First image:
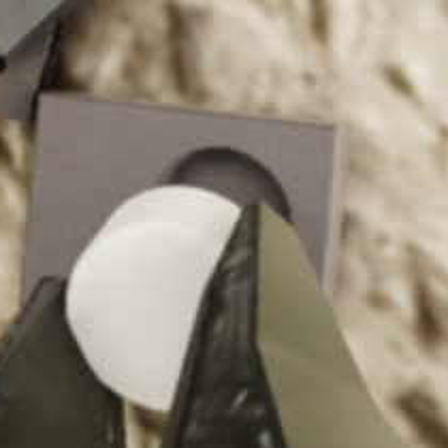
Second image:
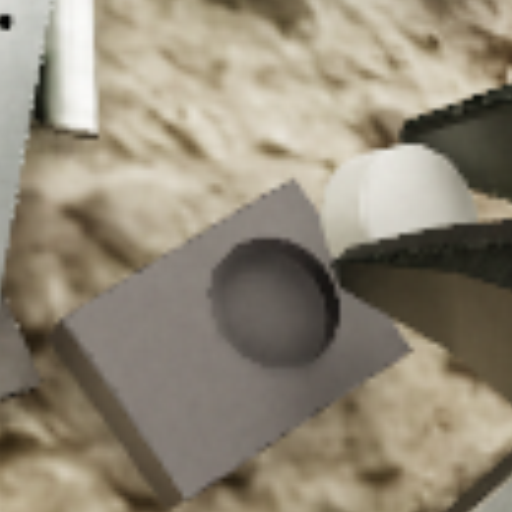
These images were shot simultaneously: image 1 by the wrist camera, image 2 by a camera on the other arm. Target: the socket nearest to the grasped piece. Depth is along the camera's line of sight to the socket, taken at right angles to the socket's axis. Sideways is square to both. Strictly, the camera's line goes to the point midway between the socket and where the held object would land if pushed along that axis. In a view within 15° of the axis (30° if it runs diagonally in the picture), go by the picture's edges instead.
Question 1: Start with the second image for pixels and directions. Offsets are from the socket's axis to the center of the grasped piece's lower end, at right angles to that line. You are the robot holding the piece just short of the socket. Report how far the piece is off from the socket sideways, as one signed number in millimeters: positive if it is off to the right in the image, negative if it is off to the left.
+7 mm
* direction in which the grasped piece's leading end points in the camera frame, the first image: [0.22, -0.21, 0.95]
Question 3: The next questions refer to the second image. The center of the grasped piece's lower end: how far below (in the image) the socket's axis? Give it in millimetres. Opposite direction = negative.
-6
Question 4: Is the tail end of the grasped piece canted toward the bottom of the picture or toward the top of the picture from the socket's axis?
down
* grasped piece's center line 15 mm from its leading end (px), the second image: [423, 215]
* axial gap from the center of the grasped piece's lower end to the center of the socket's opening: 48 mm
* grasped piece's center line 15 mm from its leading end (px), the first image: [163, 321]
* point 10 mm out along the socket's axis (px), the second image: [289, 291]
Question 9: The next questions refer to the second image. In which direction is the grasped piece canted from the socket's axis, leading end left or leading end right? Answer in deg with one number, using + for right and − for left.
-14
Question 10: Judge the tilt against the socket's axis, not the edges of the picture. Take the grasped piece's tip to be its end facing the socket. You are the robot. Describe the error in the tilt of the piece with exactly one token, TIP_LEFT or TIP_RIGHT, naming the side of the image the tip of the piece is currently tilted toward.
TIP_LEFT
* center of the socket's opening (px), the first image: [216, 222]
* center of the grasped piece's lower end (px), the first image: [185, 272]
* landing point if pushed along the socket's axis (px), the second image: [303, 281]
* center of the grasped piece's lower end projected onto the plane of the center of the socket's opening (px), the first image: [258, 225]
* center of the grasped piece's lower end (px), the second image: [378, 225]
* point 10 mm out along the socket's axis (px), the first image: [202, 229]
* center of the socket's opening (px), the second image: [275, 302]
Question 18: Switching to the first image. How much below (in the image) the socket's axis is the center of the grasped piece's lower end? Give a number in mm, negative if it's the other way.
5
